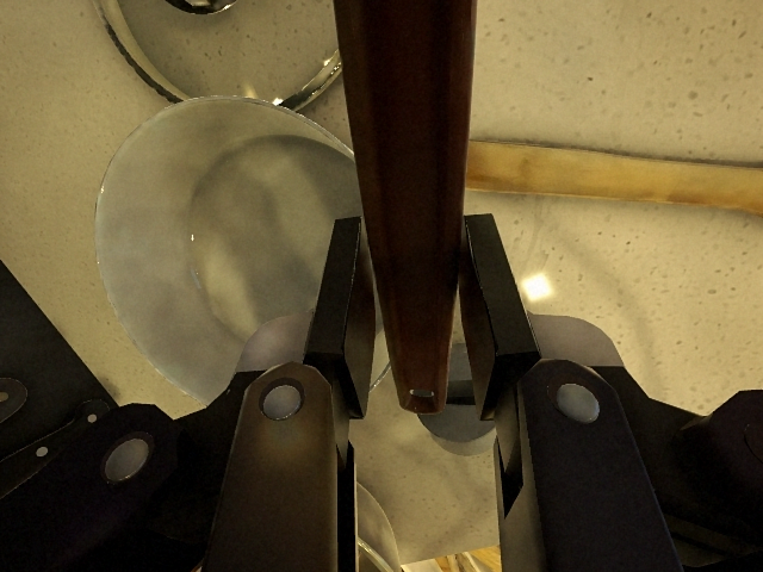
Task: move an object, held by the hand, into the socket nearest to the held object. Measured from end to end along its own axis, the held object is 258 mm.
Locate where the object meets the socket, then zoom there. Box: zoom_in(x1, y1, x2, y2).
zoom_in(340, 320, 560, 540)
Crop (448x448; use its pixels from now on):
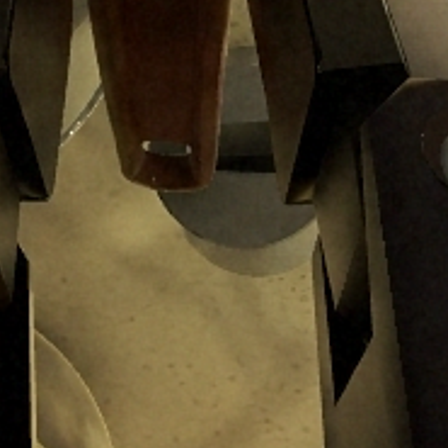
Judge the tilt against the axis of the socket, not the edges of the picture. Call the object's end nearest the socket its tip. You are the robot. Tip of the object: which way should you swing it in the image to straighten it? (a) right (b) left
a
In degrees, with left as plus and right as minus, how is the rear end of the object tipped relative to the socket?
-10°
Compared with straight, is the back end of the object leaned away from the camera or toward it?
Toward the camera
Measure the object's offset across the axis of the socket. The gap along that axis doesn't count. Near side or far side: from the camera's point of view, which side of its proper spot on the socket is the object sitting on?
Near side
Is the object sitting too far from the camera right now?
No
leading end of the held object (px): [168, 177]
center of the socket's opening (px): [239, 148]
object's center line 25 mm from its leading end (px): [166, 135]
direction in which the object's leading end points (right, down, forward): [0.10, 0.61, 0.79]
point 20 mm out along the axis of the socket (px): [229, 115]
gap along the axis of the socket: 14 mm
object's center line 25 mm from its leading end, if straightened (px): [144, 136]
